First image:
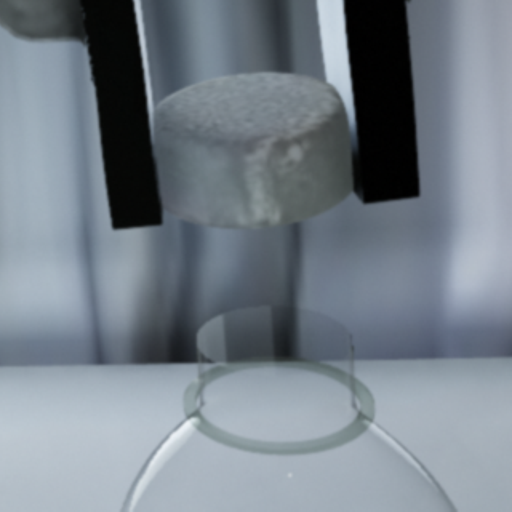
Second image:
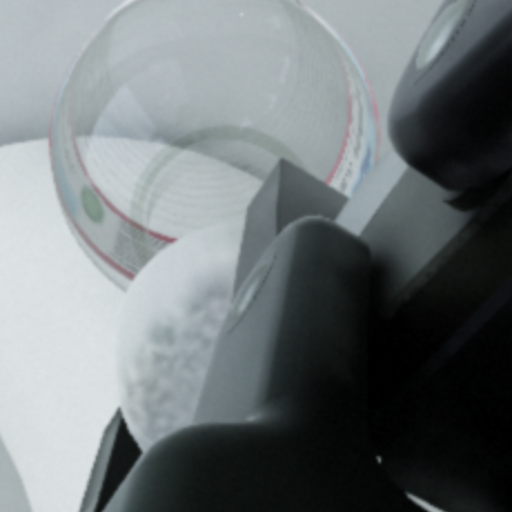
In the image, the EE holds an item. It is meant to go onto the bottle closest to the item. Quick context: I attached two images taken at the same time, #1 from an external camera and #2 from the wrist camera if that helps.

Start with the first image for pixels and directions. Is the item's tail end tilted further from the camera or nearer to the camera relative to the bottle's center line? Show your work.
If it were straight, the item would be seen about 71° from end-on
It's seen about 63° from end-on
Its tail end leans 71 - 63 = 8° nearer to the camera, so its leading end points further from the camera
=> nearer
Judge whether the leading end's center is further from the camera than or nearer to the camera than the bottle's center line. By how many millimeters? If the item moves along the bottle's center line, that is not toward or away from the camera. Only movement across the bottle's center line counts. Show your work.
The first image: leading end at (253, 181), bottle at (272, 338)
The second image: leading end at (243, 336), bottle at (228, 243)
Let g be the gap along the axis, d the offset away from the first image's camera, and s the offset to the right in the first image
s ≈ -1.3 mm
In the first image it looks 22.0 mm out along the axis: 0.89 g + 0.46 d = 22.0
In the second image it looks 10.3 mm out along the axis: 0.33 g - 0.65 d - 0.69 s = 10.3
Solving: g = 25.5 mm, d = -1.5 mm
=> nearer, 1.5 mm
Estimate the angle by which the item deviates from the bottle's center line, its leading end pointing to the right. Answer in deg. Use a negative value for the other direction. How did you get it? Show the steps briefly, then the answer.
Leading end at (253, 181)
10 mm back along its center line: (246, 118)
If it were straight, that would be at (248, 114)
The difference has a component of 2.9 px to the left
At about 7.44 px/mm, that's 2.9 / 7.44 = 0.4 mm
Its tail end leans asin(0.4 / 10) = 2° that way, so its leading end points to the right
=> +2
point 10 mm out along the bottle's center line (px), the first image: (268, 277)
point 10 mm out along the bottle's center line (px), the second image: (232, 270)
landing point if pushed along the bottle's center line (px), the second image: (231, 257)
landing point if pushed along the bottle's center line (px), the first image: (263, 343)
